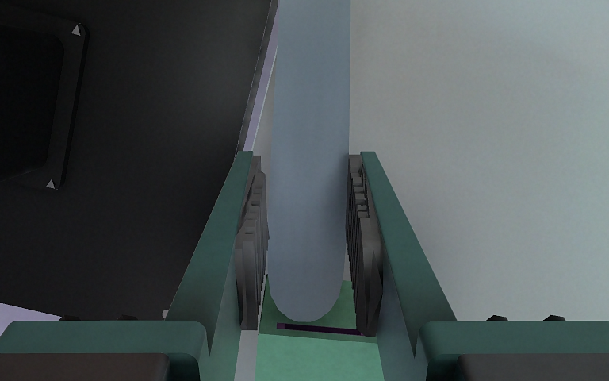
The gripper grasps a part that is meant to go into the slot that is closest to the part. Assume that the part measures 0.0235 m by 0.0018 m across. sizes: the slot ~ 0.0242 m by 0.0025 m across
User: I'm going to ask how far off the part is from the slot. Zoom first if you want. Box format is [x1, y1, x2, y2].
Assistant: [140, 61, 460, 381]
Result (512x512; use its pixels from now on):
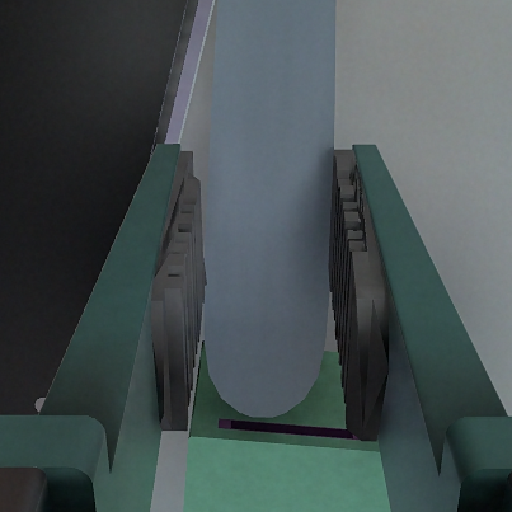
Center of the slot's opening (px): [292, 429]
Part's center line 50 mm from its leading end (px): [270, 166]
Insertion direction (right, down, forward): [-0.09, 0.91, 0.40]
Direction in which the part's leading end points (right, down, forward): [-0.03, 0.96, 0.28]
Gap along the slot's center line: 3 mm
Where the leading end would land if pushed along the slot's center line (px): [260, 427]
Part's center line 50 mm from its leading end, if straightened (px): [289, 178]
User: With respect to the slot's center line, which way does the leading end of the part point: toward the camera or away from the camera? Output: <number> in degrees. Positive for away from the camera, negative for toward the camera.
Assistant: -7
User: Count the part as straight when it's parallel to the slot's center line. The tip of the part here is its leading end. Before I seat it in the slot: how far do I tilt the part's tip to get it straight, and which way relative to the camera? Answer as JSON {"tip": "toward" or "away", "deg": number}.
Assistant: {"tip": "away", "deg": 7}
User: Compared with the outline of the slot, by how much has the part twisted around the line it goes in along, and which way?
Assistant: Anticlockwise, 2°.
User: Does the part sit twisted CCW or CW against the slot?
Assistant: It sits twisted 2° CCW.
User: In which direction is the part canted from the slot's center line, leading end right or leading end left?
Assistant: Right
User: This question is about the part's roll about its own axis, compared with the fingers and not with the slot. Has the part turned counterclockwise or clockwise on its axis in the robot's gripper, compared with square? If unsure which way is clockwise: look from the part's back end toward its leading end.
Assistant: Counterclockwise
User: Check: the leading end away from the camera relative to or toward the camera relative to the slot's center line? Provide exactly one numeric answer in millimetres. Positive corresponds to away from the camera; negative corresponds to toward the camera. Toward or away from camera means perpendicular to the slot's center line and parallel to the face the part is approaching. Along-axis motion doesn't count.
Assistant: -1
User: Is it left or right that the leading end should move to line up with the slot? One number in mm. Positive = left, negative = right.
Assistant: -6
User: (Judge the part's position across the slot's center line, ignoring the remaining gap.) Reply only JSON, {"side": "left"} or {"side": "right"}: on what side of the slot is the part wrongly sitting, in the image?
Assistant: {"side": "left"}
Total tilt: 8 degrees
